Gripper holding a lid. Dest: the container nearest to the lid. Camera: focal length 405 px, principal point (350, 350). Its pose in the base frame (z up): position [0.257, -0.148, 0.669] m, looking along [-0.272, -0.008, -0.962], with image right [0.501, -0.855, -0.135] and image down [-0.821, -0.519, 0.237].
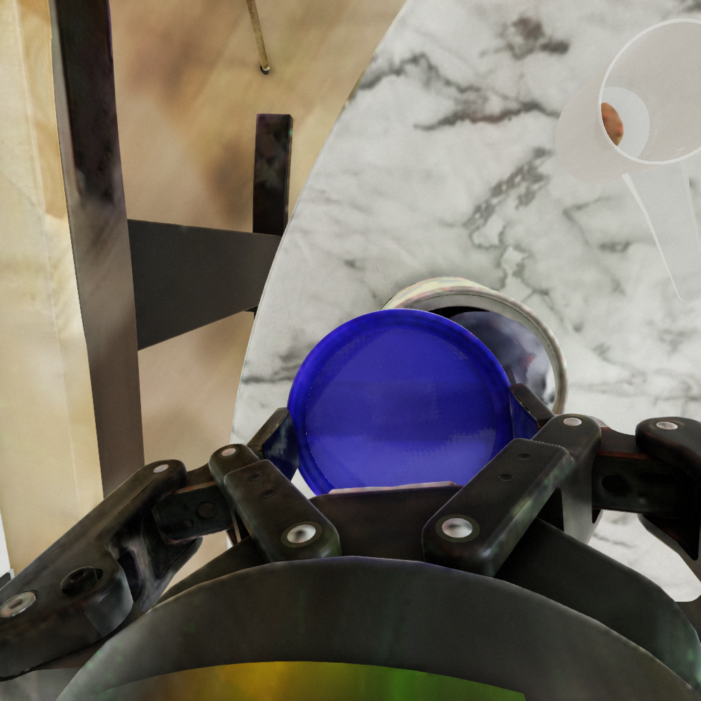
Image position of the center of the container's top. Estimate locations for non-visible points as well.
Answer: (456, 393)
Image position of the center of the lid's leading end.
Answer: (397, 421)
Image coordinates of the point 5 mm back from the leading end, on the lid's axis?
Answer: (397, 425)
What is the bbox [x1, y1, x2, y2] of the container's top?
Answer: [351, 286, 569, 488]
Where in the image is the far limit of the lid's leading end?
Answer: (412, 527)
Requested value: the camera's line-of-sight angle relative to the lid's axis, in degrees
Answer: 16 degrees
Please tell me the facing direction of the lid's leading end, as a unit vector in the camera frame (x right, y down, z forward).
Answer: [0.13, -0.11, 0.98]
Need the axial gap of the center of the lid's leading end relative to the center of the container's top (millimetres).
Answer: 9 mm
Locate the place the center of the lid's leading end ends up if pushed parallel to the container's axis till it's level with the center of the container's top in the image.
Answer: (398, 412)
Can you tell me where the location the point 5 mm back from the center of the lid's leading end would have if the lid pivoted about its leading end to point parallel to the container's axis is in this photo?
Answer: (397, 426)
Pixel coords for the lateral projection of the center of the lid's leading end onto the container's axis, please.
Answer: (458, 400)
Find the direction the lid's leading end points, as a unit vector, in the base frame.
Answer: [-0.11, -0.06, -0.99]
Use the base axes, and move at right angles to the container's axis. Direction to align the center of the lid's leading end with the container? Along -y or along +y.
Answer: -y
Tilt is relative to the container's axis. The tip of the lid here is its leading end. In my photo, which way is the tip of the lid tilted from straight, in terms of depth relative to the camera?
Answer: Away from the camera
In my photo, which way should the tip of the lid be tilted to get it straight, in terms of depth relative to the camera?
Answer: Toward the camera
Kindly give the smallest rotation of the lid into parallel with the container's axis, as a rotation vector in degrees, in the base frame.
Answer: [4, -6, 0]
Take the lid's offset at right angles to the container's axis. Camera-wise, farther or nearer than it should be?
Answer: Farther
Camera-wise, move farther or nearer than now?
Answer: Nearer
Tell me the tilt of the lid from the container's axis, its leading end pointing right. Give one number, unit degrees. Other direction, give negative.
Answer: -1
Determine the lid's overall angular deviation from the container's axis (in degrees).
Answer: 7 degrees
